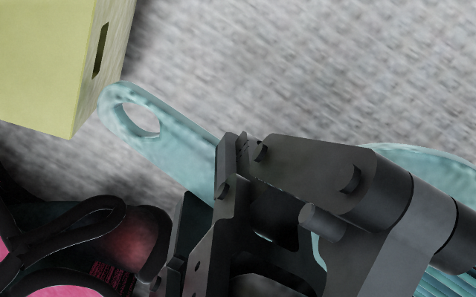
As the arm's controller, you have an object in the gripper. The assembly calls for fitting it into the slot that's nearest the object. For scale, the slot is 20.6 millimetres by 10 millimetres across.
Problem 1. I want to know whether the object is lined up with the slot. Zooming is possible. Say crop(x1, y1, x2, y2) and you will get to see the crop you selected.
crop(20, 0, 280, 260)
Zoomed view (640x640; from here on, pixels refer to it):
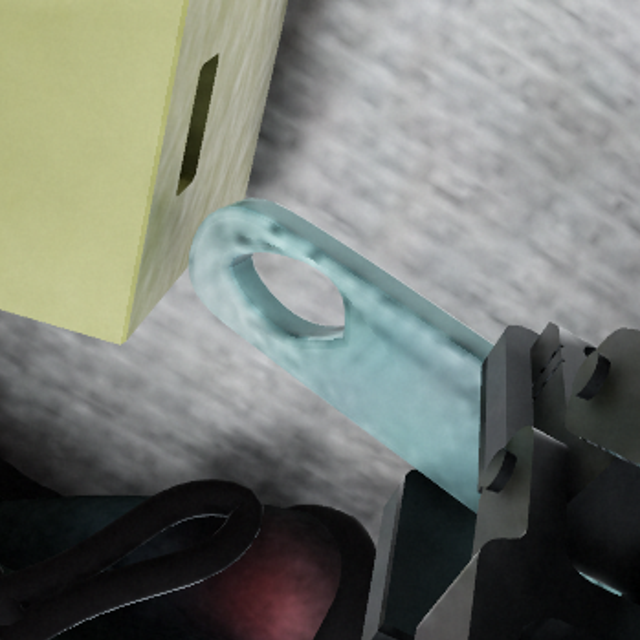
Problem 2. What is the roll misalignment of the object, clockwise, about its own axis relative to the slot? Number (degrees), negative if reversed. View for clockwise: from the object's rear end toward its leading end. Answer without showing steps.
2
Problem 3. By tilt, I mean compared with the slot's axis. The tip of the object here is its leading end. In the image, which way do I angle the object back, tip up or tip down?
Tip down
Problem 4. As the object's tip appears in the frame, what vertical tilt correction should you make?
Tip tilted down
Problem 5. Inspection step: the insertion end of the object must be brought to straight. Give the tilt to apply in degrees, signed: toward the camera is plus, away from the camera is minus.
7°
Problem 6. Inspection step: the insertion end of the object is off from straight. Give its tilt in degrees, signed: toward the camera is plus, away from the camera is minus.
-7°
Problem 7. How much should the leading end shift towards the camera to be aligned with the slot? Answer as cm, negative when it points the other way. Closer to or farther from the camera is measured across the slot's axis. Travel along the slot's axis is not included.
0.3
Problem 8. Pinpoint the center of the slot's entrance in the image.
[197, 125]
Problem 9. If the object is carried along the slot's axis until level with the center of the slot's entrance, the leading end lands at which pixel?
[175, 217]
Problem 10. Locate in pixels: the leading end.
[206, 227]
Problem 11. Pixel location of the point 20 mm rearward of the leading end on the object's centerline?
[314, 303]
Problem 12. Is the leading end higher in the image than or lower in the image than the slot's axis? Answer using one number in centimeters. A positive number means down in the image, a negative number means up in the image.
1.4
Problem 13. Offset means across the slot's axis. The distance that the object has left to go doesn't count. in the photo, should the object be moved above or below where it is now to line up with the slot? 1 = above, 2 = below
1
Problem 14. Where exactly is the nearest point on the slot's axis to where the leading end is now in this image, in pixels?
[229, 135]
